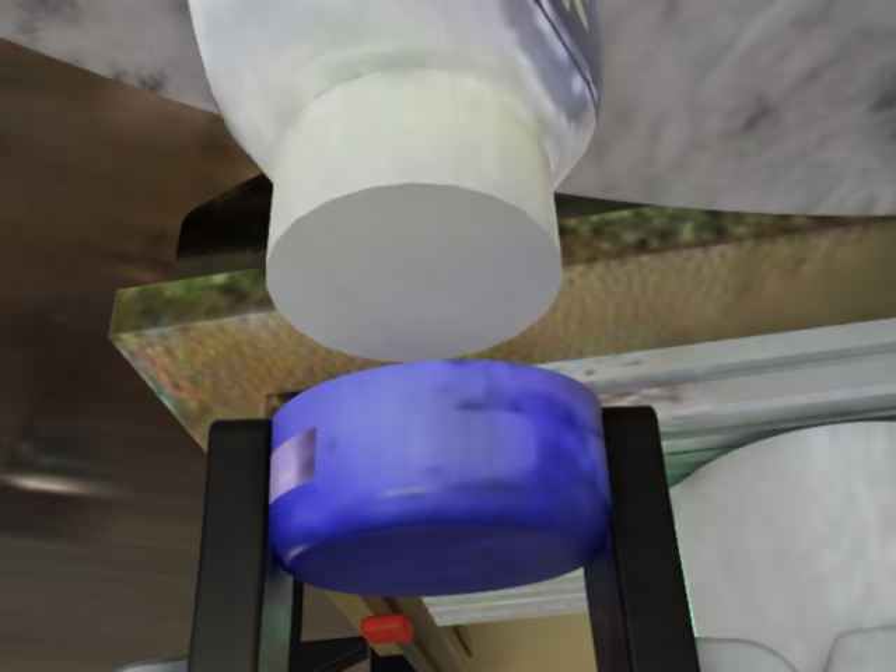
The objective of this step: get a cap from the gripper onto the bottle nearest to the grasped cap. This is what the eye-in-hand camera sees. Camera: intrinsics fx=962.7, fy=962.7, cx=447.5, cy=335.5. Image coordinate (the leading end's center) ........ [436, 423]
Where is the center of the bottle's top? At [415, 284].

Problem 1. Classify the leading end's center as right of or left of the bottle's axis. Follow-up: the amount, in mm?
2 mm right
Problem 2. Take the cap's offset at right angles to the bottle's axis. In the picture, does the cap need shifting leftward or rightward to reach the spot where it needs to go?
It needs shifting leftward.
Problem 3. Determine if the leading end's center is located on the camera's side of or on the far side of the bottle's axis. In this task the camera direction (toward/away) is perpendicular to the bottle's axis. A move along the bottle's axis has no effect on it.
Far side
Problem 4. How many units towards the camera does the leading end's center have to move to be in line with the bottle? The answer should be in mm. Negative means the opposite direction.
+8
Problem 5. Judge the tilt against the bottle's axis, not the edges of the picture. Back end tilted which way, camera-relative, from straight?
Away from the camera.
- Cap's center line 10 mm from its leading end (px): [440, 503]
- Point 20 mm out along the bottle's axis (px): [419, 427]
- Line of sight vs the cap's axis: 69°
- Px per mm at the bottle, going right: 8.1
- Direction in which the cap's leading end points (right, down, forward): [-0.05, -0.89, 0.45]
